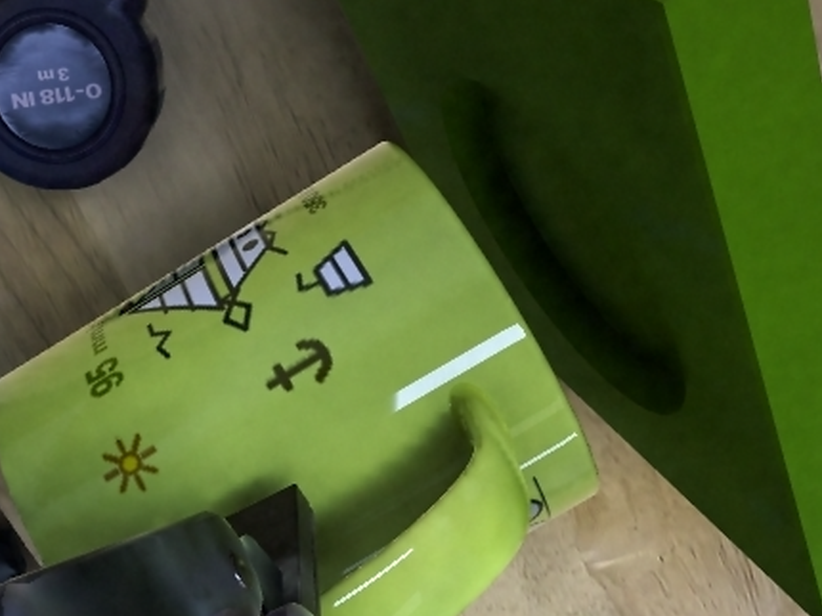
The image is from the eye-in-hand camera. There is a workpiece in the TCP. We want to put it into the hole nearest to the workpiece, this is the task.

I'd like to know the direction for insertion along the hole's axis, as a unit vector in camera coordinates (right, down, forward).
[0.83, -0.56, -0.07]

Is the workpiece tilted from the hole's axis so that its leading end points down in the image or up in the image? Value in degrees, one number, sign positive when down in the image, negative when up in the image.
+3

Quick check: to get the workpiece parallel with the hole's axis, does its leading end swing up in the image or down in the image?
up

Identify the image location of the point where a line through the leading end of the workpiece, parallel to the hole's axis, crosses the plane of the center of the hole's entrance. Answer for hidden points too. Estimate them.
(579, 256)

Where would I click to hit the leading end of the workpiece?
(489, 316)

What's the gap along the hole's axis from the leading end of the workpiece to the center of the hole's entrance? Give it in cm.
2.2 cm

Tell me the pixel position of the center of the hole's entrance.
(555, 250)

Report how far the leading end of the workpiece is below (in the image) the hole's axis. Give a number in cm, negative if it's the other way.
+0.4

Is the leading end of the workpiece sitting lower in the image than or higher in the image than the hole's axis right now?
lower

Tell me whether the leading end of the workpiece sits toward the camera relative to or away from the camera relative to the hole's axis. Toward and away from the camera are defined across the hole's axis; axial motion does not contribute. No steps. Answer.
toward

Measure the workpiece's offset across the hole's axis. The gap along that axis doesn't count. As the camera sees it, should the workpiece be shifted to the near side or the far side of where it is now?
the far side

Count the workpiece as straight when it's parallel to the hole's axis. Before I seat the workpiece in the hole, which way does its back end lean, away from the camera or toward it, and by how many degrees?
Away from the camera, by 4 degrees.

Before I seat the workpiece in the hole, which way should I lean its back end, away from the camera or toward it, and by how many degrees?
Toward the camera, by 4 degrees.

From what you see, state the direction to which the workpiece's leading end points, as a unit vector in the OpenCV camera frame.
[0.85, -0.51, -0.14]
